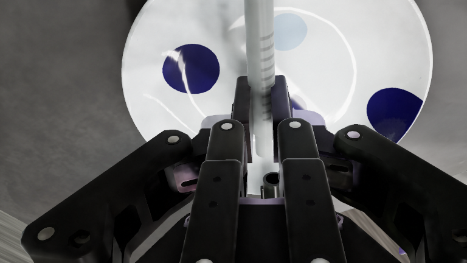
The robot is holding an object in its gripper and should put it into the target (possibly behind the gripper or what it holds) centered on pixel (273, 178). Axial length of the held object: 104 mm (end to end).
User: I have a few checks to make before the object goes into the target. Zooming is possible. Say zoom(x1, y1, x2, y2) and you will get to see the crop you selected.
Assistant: zoom(220, 90, 340, 210)
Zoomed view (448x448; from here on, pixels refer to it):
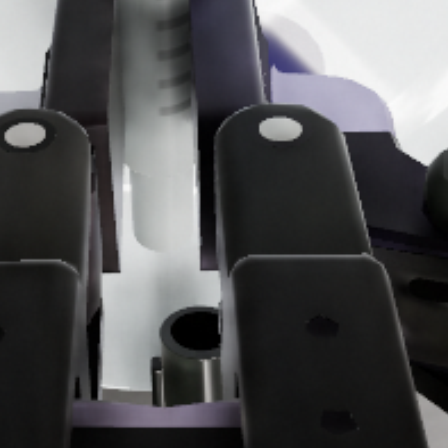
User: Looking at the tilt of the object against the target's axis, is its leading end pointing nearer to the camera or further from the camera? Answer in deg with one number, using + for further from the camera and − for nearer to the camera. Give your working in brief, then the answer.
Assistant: If it were straight, the object would be seen about 54° from end-on
It's seen about 38° from end-on
Its rear end leans 54 - 38 = 16° nearer to the camera, so its leading end points further from the camera
So: +16
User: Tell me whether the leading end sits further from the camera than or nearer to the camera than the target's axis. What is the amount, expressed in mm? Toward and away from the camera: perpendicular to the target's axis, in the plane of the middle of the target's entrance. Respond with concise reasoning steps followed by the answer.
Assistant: Leading end at [162, 227], target at [201, 330]
Gap along the axis ≈ 17.4 mm
Pushed straight in, it lands at [166, 322]
Its miss has a component of 9.1 px further from the camera
Scale that way ≈ 4.39 px/mm
Offset = 9.1 / 4.39 = 2.1 mm
So: Further, 2.1 mm
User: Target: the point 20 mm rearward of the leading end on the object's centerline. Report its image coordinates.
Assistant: [159, 134]
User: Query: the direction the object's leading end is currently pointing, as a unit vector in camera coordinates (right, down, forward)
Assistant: [0.08, 0.65, 0.75]
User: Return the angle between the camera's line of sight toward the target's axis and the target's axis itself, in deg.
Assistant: 50°
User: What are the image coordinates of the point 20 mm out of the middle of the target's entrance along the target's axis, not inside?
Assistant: [198, 220]
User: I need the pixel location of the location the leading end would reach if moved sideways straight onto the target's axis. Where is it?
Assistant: [199, 235]
